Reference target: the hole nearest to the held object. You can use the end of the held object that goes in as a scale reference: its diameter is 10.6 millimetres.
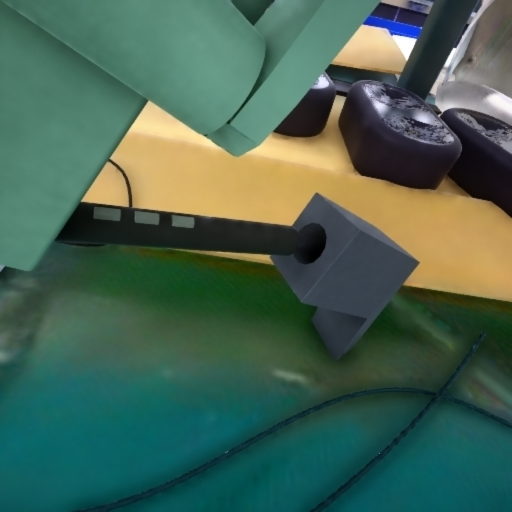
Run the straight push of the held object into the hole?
Not yet. Swing the held object's back end 14° toward the top of the picture and 9° toward the viewer, pivoting on its leading end. Then slide it straight in.

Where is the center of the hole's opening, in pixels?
(308, 243)

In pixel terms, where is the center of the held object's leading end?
(291, 241)

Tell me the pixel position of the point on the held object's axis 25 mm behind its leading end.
(224, 235)

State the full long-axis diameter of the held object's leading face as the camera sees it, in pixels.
30

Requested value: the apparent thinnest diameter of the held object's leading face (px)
17

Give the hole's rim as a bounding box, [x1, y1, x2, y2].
[293, 223, 326, 264]

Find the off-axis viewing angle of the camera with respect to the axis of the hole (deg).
44

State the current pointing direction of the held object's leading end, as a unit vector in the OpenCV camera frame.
[0.89, 0.05, 0.46]

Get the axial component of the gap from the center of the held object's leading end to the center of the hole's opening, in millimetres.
7.5

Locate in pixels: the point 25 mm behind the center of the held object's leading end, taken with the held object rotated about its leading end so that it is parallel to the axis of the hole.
(234, 217)

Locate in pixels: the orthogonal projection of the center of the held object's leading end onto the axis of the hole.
(294, 237)

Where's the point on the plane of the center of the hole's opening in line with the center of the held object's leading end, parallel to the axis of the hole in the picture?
(305, 246)
